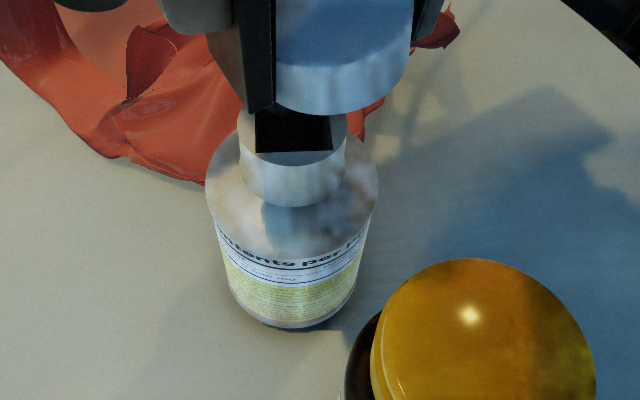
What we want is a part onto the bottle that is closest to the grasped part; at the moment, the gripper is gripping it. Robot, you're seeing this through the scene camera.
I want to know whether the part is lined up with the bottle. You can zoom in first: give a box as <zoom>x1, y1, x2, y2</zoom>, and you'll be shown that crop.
<zoom>190, 0, 520, 330</zoom>
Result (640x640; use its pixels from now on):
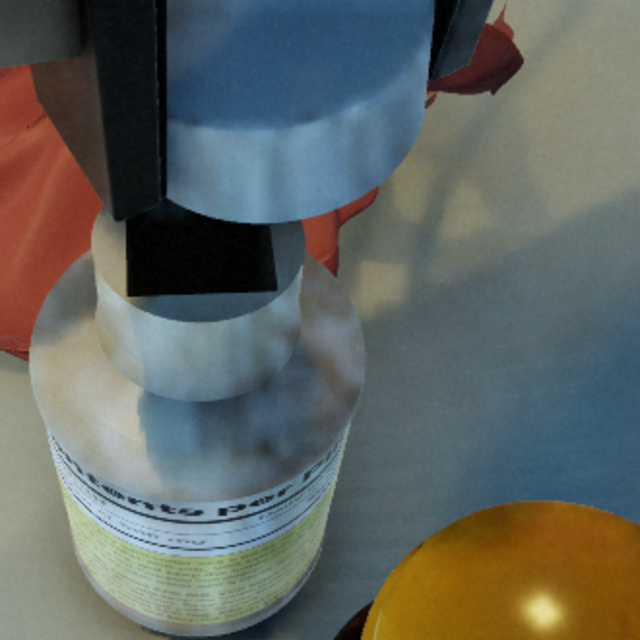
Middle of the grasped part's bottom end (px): (270, 100)
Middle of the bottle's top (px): (199, 238)
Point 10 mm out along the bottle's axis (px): (199, 187)
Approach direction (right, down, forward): [-0.05, 0.56, 0.83]
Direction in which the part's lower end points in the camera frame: [0.09, 0.47, 0.88]
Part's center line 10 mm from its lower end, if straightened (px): (275, 33)
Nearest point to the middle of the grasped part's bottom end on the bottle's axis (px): (199, 119)
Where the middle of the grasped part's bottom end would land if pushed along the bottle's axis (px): (261, 219)
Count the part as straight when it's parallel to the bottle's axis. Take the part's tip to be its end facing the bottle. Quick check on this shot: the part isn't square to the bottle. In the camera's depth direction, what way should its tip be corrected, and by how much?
Toward the camera, 6°
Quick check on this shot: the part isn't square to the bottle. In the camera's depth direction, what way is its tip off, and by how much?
Away from the camera, 6°
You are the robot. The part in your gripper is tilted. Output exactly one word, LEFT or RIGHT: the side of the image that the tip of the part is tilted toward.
RIGHT
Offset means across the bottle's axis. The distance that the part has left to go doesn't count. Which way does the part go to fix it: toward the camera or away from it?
Toward the camera, 4 mm.
